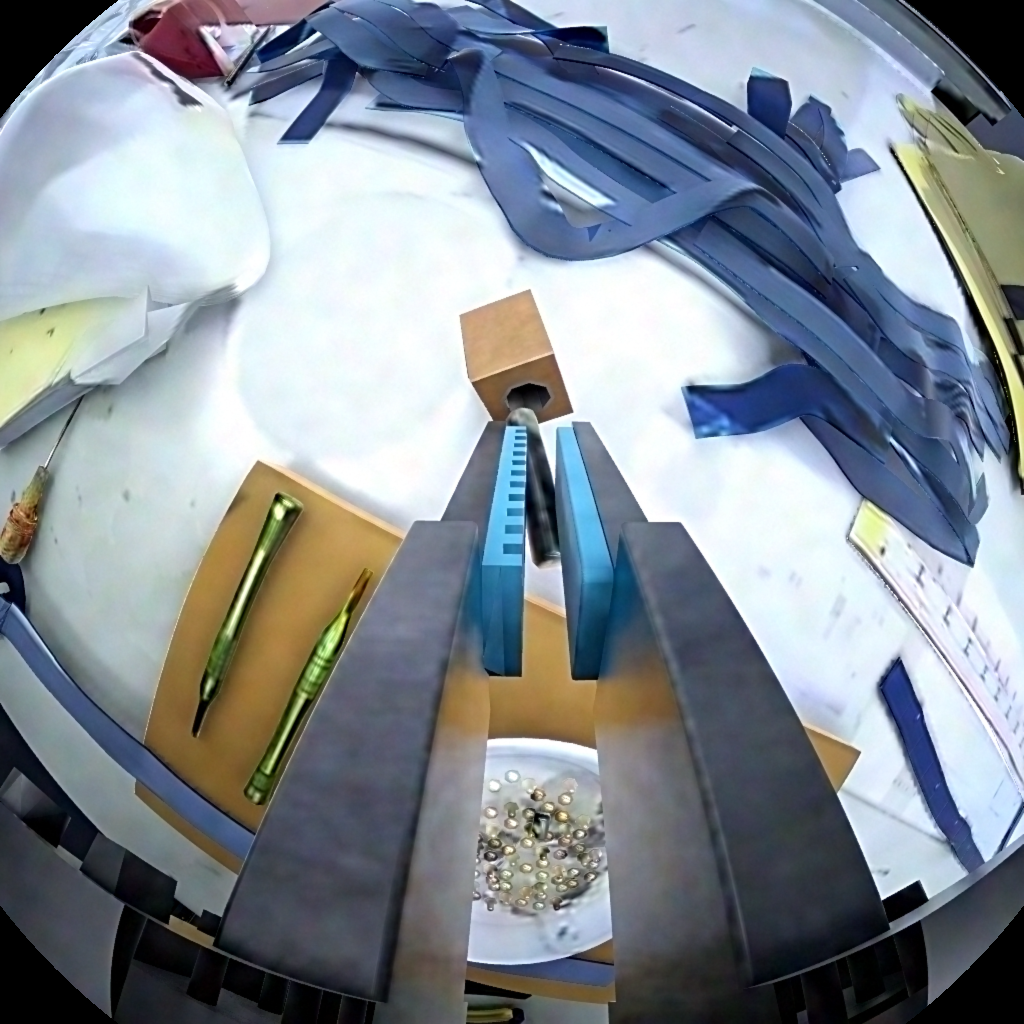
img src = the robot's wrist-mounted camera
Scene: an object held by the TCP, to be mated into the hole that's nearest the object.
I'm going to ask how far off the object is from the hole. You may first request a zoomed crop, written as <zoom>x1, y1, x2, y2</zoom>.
<zoom>450, 350, 640, 540</zoom>
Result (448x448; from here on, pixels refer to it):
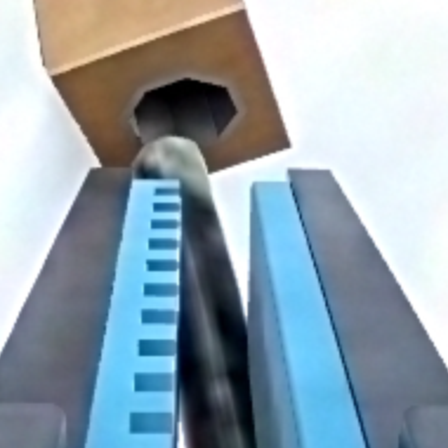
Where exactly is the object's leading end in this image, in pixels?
[166, 153]
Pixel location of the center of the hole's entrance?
[183, 115]
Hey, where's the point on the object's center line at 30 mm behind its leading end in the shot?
[223, 424]
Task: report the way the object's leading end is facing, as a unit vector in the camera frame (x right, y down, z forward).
[-0.15, -0.87, 0.48]
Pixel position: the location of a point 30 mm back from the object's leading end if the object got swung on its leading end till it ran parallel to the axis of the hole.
[230, 422]
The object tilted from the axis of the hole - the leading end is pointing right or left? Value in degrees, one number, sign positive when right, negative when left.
1
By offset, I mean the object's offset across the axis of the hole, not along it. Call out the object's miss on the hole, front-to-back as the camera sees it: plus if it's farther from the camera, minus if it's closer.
+2 mm
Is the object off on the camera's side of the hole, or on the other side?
the other side
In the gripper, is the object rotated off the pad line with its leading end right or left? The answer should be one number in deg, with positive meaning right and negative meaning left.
-10
